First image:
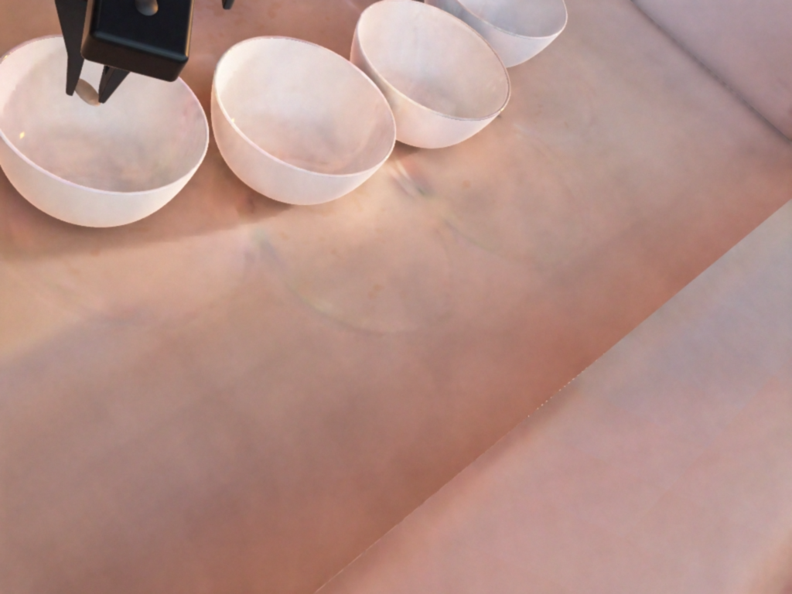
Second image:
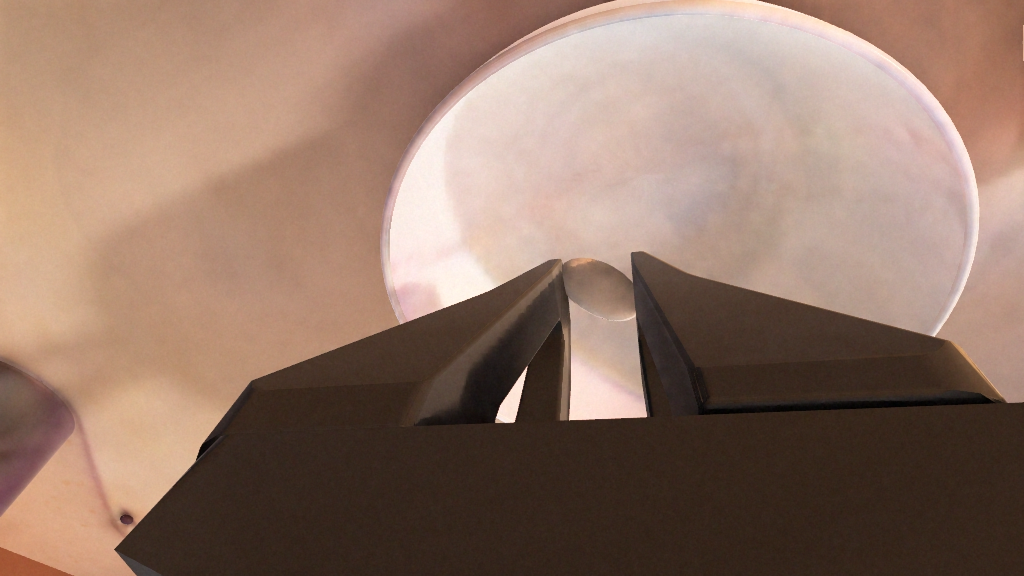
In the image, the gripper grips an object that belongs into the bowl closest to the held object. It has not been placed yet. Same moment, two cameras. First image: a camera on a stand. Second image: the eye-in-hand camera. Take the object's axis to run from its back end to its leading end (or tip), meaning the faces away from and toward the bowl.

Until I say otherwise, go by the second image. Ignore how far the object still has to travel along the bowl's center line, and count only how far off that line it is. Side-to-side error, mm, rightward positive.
-10.2 mm
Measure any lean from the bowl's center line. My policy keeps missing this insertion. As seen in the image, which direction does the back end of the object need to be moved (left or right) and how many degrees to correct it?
Left, 6.6 degrees
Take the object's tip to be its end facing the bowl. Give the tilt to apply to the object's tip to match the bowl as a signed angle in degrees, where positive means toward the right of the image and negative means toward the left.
+6.6°
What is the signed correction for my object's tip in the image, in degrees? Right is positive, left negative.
6.6°
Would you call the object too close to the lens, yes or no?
Yes
